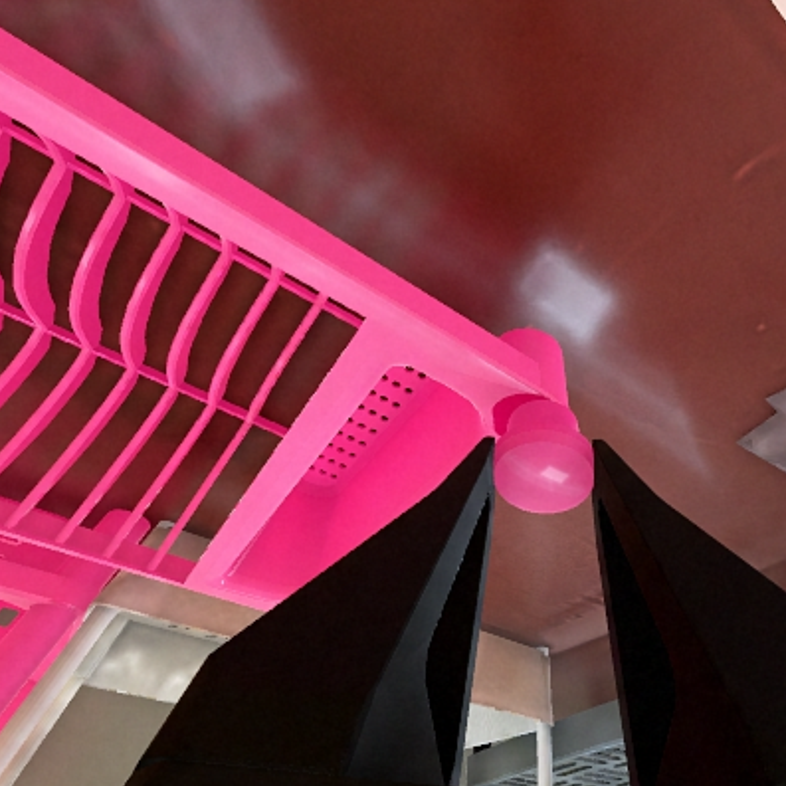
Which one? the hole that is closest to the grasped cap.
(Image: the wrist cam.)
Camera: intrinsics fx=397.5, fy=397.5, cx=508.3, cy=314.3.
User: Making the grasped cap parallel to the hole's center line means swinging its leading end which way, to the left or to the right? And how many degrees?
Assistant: 1° left

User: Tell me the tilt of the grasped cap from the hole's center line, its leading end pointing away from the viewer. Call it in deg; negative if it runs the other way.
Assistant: +7

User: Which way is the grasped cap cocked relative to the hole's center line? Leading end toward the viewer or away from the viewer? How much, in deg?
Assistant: 7° away

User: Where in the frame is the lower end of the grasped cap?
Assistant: (542, 427)

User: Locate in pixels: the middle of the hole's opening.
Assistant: (526, 419)

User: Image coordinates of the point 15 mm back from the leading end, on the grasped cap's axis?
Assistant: (543, 465)

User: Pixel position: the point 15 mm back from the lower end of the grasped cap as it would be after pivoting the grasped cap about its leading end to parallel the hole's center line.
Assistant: (544, 469)

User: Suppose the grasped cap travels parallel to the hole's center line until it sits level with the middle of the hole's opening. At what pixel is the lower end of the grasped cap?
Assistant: (542, 420)
